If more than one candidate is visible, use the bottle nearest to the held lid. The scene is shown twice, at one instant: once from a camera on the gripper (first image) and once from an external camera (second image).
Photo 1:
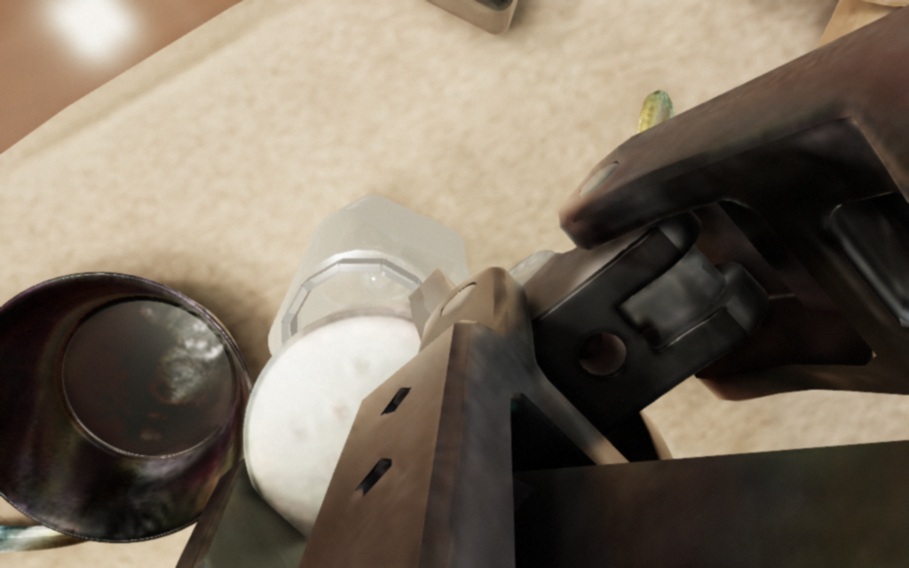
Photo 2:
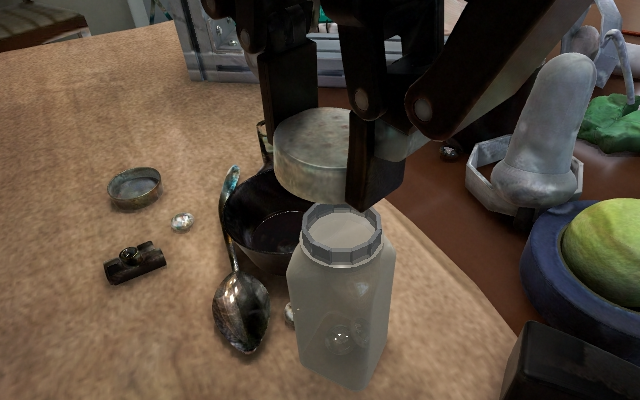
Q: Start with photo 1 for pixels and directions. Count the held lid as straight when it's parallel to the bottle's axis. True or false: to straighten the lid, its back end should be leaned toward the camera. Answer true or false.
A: false
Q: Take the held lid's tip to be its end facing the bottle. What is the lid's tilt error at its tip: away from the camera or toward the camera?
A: The tip is off by 5.5° away from the camera.
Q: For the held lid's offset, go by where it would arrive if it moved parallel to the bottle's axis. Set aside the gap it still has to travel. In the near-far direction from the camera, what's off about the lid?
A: It's too far from the camera.
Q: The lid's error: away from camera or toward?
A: Away from the camera.
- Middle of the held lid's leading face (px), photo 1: [379, 413]
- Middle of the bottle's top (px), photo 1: [361, 341]
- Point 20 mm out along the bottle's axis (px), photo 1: [351, 368]
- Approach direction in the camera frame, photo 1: [-0.03, -0.18, 0.98]
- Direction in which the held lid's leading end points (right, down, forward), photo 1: [-0.04, -0.08, 1.00]
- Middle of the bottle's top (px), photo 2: [341, 222]
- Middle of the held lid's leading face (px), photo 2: [328, 170]
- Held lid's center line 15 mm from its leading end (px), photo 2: [331, 136]
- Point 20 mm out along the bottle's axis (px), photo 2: [340, 186]
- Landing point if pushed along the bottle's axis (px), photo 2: [331, 231]
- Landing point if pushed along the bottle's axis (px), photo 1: [389, 361]
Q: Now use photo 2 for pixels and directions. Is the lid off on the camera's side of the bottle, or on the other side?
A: the camera's side
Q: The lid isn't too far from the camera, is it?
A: No, it isn't.
